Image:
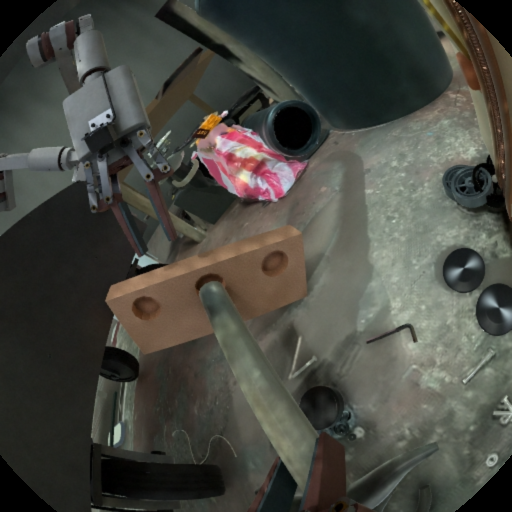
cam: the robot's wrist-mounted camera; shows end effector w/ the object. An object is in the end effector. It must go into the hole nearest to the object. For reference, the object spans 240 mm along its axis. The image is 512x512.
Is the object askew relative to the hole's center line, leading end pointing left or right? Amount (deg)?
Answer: Left, 5 deg
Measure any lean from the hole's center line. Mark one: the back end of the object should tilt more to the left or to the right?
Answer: left
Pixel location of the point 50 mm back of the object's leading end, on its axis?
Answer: (227, 326)
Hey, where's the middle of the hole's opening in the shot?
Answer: (210, 287)
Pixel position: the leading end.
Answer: (211, 290)
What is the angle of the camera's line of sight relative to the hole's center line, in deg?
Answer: 34 deg
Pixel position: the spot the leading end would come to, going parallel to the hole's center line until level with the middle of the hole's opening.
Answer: (210, 287)
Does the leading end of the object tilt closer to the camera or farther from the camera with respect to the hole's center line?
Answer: Closer
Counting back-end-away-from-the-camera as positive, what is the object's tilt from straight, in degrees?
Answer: 11 degrees
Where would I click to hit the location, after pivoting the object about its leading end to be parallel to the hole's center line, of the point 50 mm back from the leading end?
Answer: (221, 322)
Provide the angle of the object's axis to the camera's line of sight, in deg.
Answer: 46 deg
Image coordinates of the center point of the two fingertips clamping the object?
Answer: (308, 455)
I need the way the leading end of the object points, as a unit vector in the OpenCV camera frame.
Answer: [-0.43, -0.55, 0.72]
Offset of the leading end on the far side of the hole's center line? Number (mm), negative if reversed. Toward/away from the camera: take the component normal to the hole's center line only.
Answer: +0.2
